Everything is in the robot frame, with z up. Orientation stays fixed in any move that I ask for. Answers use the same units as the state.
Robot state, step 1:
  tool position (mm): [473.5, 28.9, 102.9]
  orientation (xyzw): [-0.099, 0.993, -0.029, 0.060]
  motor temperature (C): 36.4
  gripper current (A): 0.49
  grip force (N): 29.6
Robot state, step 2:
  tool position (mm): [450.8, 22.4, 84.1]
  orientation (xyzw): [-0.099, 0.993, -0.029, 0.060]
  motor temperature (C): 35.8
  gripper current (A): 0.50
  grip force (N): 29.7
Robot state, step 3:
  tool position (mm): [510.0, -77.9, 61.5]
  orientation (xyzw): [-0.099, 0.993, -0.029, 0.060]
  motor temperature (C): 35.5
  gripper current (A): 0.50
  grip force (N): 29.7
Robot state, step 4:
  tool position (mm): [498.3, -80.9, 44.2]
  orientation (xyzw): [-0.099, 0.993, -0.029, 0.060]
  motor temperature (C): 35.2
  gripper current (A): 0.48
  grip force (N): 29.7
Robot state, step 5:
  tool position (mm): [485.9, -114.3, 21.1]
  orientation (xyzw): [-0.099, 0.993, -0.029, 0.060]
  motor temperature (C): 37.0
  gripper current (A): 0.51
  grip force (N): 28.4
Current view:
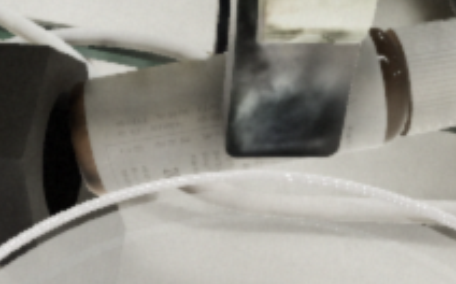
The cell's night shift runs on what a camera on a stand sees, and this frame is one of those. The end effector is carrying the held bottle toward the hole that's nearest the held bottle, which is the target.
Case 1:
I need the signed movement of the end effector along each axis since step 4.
[-12.4, -33.4, -23.1]
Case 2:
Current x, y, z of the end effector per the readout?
[485.9, -114.3, 21.1]
